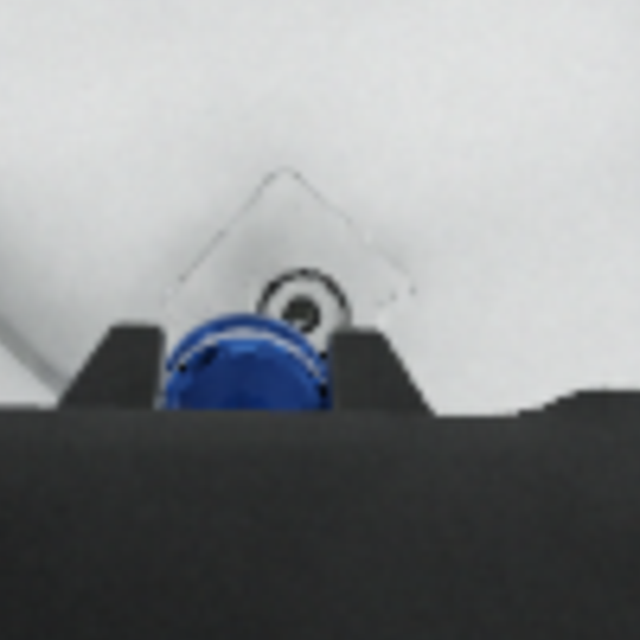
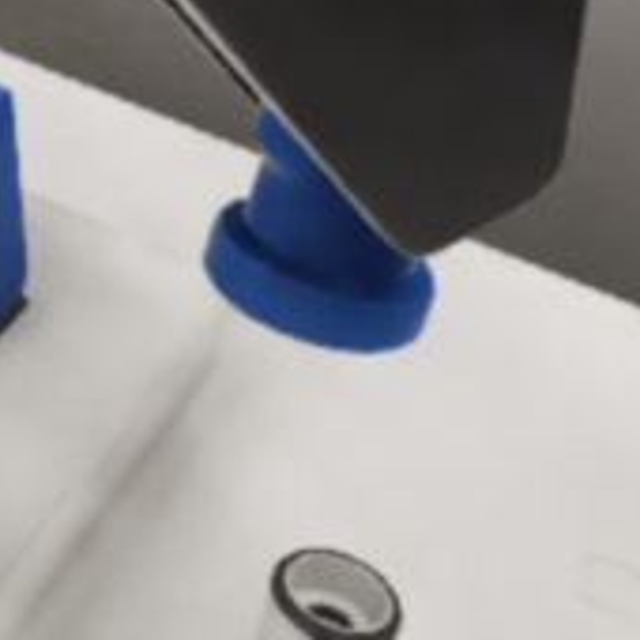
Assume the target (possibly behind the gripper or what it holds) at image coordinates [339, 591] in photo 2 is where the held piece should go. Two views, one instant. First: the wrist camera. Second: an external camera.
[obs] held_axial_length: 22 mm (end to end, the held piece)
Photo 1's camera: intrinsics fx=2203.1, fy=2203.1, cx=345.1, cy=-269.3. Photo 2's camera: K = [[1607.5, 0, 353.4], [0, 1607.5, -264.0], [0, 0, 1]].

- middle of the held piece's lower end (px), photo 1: (244, 402)
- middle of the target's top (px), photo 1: (303, 318)
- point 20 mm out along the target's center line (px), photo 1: (323, 349)
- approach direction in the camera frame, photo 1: [-0.10, 0.14, 0.99]
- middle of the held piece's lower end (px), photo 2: (311, 295)
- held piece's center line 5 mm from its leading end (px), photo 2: (335, 219)
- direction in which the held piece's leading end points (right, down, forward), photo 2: [-0.30, 0.95, 0.06]
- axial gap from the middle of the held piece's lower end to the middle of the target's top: 16 mm
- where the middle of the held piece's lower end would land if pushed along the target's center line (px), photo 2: (235, 528)
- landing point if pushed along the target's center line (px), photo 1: (234, 372)

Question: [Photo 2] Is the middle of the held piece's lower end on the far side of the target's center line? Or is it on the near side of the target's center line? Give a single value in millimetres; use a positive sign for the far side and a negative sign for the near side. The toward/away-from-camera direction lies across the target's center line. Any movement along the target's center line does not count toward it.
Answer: 2

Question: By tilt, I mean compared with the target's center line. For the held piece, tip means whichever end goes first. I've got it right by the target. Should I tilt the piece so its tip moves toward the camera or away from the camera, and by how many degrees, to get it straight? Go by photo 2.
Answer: Tip away from the camera, 3°

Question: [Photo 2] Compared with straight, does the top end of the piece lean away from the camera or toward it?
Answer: away

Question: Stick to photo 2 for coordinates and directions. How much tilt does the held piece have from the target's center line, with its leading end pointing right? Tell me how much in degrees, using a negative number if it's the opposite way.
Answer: 1

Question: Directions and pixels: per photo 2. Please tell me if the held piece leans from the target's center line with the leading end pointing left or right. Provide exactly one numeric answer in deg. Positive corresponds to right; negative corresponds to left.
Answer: 1

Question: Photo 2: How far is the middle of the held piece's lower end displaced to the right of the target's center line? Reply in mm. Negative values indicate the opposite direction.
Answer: -7

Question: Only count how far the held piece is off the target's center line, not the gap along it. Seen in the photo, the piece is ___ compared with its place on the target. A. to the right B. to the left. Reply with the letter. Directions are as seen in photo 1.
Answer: B
